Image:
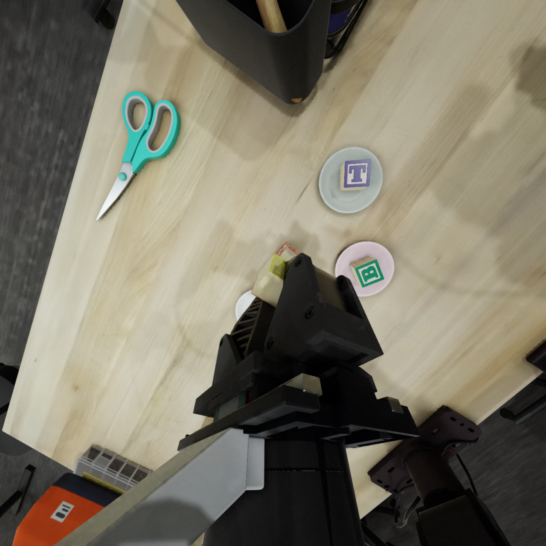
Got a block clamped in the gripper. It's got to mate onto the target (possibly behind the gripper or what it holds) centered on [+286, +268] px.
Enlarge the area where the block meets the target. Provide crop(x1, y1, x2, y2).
crop(230, 230, 330, 330)
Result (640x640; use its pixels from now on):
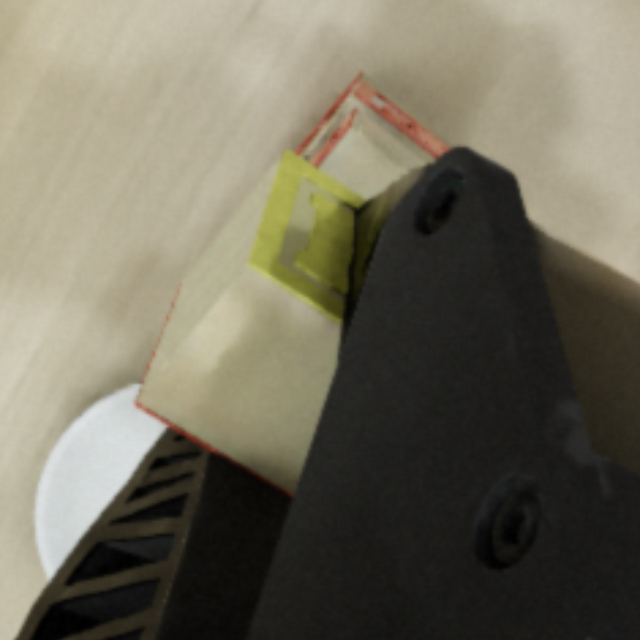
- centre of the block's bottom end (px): x=312, y=269
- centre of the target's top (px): x=362, y=247
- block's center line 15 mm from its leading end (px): x=297, y=330
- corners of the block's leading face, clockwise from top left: x=286, y=147, x=451, y=255, x=335, y=378, x=180, y=283
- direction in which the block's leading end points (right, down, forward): [0.16, -0.56, 0.81]

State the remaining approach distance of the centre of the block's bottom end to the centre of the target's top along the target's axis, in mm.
Hard to tell from nearly end-on: roughly 8 to 30 mm. A side view would settle it.
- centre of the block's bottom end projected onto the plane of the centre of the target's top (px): x=324, y=236
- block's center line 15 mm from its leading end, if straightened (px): x=303, y=294
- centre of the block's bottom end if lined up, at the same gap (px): x=355, y=282

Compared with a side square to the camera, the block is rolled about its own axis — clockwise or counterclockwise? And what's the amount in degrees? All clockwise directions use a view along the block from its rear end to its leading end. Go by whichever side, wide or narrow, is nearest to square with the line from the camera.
clockwise, 22°

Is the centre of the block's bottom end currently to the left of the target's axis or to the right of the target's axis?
left

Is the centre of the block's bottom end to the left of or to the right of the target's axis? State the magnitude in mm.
left, 6.5 mm

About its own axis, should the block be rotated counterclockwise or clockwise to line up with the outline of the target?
clockwise

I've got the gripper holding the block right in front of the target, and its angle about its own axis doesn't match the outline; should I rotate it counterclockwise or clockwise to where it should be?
Rotate it 3° clockwise.

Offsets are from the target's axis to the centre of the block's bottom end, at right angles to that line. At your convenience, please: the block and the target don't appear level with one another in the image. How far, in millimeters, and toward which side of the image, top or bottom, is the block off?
Toward the top, 1.7 mm

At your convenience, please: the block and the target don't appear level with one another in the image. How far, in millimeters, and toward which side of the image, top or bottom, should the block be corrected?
Toward the bottom, 1.7 mm

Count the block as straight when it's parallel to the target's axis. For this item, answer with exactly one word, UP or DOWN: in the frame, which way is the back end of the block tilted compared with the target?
DOWN

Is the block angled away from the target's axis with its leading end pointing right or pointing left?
right

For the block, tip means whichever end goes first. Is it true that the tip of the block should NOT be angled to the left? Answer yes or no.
no
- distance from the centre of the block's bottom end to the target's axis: 6.8 mm
